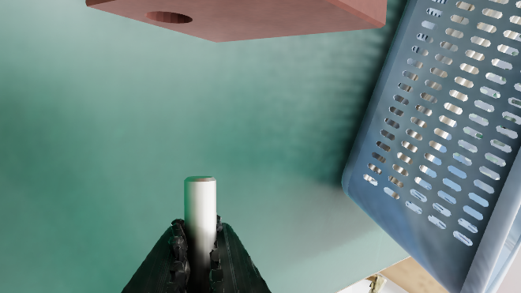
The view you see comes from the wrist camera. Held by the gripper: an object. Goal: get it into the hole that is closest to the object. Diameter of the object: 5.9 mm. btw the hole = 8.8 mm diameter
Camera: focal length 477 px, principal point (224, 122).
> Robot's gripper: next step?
Tilt the object's tail end 5° to the left, pivoting on its leading end. Move the object 8 mm to the left and 2 mm toward the viewer. Then slide it straight in.
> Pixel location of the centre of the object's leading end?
(200, 177)
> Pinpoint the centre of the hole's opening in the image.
(168, 17)
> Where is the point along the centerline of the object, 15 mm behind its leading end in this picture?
(200, 257)
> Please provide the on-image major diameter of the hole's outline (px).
48
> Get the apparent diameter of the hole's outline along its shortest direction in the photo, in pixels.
11
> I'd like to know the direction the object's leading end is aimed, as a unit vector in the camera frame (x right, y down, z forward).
[-0.01, -1.00, 0.02]
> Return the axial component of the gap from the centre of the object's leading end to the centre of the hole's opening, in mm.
29
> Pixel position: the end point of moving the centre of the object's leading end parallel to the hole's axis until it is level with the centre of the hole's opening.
(212, 23)
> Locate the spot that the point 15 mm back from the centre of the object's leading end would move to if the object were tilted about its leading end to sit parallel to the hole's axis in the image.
(193, 257)
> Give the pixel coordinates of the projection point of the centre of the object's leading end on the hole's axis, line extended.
(156, 174)
